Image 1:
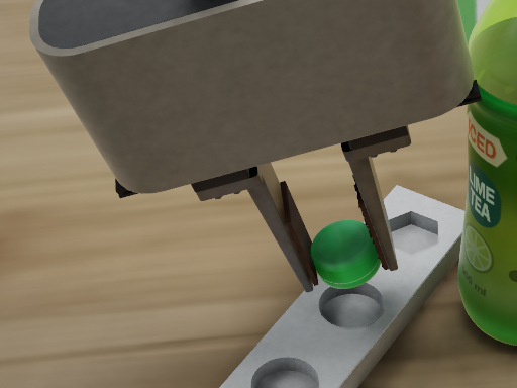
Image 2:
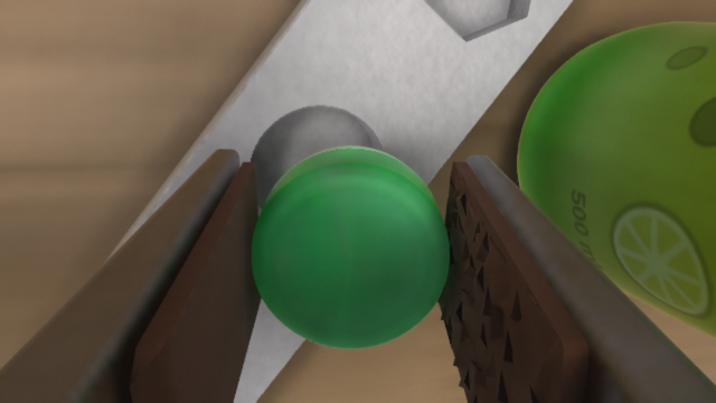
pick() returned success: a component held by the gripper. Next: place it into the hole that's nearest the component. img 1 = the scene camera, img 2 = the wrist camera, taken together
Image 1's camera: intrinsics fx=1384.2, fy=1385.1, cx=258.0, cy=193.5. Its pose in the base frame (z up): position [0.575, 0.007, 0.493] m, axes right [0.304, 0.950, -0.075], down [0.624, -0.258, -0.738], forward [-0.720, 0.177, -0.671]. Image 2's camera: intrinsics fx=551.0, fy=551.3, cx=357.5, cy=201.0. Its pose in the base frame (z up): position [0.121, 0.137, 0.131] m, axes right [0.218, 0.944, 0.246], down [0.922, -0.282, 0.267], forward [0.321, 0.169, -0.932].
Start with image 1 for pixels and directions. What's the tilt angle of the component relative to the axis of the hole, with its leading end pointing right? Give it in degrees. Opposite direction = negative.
14
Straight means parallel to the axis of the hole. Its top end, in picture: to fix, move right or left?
right
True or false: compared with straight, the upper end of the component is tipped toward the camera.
True
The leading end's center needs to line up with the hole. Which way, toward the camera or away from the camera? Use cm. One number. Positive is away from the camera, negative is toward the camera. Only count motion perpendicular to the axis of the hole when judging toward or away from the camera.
0.26
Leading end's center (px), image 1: (350, 264)
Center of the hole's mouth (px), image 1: (351, 304)
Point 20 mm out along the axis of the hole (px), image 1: (349, 274)
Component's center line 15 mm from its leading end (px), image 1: (341, 242)
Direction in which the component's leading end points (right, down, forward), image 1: [0.31, 0.69, 0.66]
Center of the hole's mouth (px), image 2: (319, 176)
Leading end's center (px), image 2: (350, 229)
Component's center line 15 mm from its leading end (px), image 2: (350, 264)
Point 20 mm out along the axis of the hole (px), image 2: (339, 200)
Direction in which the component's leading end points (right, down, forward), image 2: [-0.01, -0.28, 0.96]
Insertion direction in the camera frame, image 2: [-0.25, -0.27, 0.93]
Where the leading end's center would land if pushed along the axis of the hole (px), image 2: (319, 188)
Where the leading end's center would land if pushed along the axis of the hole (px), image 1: (351, 308)
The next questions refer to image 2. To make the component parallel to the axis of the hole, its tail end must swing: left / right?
Right
